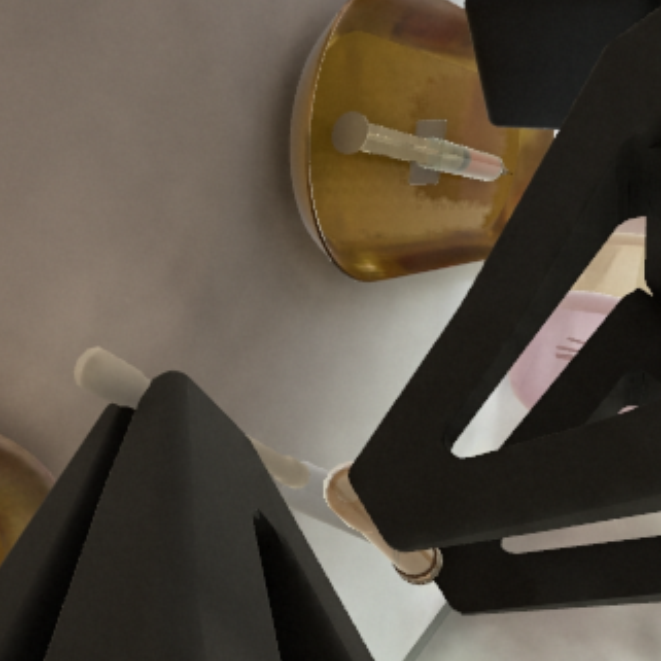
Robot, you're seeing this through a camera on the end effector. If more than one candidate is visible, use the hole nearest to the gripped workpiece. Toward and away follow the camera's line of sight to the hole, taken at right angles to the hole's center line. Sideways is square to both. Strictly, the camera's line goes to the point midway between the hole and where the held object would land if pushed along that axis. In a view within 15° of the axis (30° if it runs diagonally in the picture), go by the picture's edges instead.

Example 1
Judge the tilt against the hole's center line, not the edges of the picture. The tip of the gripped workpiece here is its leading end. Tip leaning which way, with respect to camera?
Away from the camera.

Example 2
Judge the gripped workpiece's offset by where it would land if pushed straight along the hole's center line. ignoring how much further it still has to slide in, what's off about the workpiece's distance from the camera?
it's too far

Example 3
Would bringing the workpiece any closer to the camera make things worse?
No

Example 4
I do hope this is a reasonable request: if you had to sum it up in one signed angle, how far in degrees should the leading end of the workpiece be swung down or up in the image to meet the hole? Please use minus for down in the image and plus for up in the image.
-5°

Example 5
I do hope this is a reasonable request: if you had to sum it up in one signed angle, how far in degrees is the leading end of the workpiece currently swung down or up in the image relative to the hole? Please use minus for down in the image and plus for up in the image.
+5°

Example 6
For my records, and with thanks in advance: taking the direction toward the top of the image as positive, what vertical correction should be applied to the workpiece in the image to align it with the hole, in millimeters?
+4.1 mm

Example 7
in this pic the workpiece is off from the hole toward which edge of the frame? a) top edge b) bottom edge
b

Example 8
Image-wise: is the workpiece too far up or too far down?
Too far down
